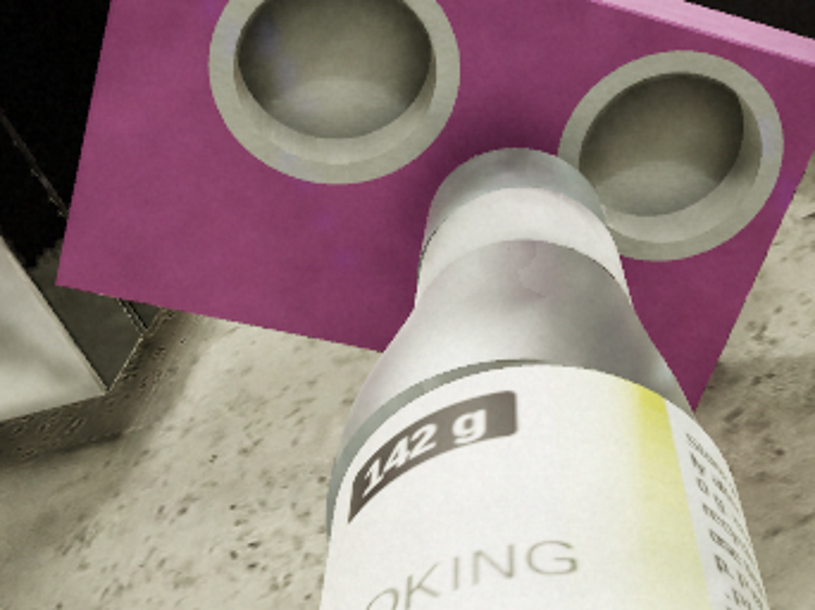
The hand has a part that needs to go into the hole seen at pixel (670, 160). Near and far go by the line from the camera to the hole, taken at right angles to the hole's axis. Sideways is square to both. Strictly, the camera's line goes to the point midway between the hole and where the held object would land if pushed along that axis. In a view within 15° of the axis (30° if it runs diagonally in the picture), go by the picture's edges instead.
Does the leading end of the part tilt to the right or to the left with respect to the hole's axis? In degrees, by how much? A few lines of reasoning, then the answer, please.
Leading end at [515, 224]
50 mm back along its center line: [524, 367]
If it were straight, that would be at [560, 364]
The difference has a component of 34.2 px to the left
At about 6.34 px/mm, that's 34.2 / 6.34 = 5.4 mm
Its rear end leans asin(5.4 / 50) = 6° that way, so its leading end points to the right
Final answer: Right, 6°
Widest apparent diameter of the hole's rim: 188 px
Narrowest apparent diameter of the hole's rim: 164 px
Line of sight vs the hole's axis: 28°
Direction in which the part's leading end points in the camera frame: [-0.02, -0.48, 0.88]
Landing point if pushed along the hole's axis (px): [508, 203]
